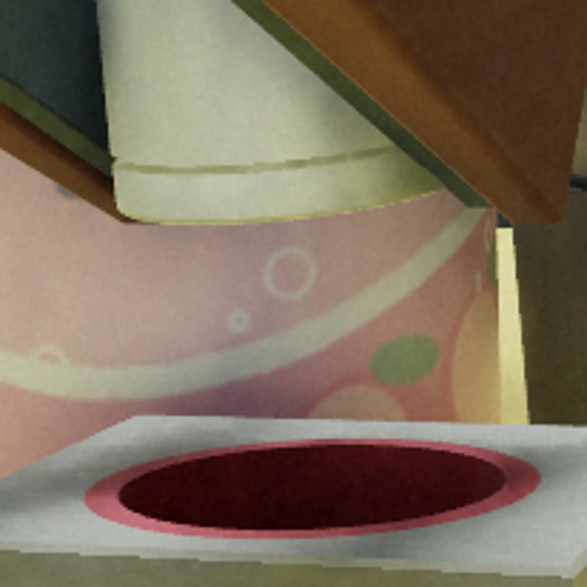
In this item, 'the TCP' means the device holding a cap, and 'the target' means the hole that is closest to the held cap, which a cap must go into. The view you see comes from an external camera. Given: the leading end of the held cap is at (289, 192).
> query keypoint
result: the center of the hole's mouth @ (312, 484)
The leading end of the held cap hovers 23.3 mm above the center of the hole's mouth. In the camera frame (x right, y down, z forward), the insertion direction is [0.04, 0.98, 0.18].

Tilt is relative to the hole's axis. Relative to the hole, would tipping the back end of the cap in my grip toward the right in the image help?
Yes
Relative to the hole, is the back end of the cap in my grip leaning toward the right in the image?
No
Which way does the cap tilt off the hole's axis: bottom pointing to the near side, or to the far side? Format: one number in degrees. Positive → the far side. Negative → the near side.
3
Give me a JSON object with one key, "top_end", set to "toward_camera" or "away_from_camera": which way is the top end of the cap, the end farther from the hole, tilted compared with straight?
{"top_end": "toward_camera"}
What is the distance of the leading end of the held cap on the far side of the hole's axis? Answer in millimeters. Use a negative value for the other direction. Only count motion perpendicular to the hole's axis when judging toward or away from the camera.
-1.6
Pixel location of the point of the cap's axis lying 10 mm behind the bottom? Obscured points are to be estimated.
(275, 62)
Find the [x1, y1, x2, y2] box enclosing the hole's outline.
[117, 444, 506, 530]
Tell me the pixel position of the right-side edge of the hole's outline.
(506, 475)
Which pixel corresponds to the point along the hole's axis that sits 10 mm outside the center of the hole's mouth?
(306, 359)
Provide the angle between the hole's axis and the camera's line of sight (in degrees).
78
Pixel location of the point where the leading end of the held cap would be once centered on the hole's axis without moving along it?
(298, 190)
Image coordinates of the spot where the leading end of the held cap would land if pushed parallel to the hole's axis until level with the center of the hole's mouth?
(303, 489)
